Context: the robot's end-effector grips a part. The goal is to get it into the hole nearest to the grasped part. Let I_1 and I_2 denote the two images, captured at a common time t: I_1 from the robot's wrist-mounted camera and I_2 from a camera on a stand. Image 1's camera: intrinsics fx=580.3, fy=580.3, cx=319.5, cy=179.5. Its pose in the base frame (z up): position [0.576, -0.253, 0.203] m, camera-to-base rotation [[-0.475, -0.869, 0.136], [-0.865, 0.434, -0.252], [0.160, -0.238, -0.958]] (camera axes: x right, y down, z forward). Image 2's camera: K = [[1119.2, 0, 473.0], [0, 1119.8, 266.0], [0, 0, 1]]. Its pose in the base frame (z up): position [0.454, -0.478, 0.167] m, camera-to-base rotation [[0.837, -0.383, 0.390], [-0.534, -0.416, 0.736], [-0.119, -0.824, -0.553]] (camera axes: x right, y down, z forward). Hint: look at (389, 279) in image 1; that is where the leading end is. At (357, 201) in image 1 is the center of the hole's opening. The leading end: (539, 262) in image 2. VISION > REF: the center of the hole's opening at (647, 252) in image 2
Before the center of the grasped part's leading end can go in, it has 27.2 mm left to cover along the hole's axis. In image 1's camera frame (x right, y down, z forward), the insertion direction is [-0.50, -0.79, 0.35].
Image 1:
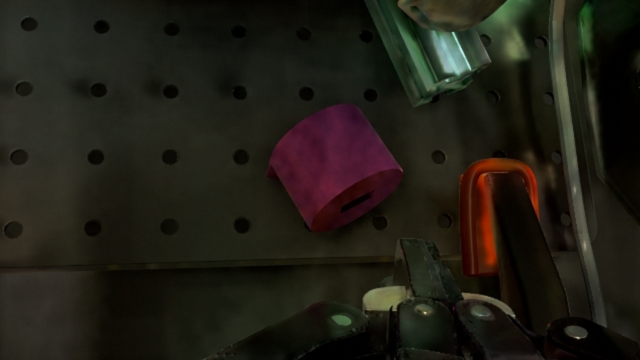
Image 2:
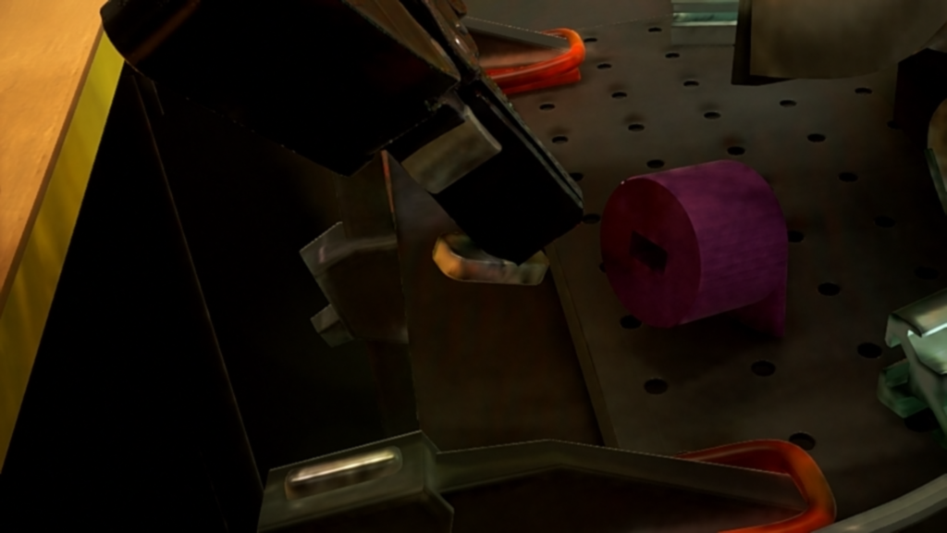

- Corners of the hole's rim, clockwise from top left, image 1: (341, 206), (375, 189), (372, 197), (339, 214)
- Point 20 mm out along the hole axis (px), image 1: (390, 252)
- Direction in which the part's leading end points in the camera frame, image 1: [-0.44, -0.70, 0.57]
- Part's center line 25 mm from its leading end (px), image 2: (443, 255)
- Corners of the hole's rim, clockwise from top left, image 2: (632, 229), (668, 252), (663, 277), (628, 253)
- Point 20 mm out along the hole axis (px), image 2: (578, 269)
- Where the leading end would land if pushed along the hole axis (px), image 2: (633, 240)
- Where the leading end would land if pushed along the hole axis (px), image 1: (343, 207)
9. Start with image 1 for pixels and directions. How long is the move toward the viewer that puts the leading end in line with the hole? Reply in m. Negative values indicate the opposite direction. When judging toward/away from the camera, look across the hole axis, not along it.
-0.0023
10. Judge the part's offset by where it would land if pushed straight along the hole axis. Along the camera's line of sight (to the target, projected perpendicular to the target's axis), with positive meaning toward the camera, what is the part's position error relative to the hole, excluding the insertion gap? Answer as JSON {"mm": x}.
{"mm": 2.3}
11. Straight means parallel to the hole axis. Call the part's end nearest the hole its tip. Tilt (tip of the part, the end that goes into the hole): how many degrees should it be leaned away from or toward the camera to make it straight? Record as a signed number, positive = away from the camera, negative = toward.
-14°
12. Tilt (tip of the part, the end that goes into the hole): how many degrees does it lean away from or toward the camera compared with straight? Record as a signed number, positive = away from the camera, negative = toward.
14°
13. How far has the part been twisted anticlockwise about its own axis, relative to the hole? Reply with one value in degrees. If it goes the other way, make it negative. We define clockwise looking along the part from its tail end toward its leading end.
-8
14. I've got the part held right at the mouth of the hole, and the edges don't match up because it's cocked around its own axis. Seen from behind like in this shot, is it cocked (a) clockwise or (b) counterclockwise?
a
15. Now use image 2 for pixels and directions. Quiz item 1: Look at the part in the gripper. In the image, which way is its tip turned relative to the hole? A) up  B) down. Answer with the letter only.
B
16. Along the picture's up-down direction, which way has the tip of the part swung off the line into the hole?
Downward
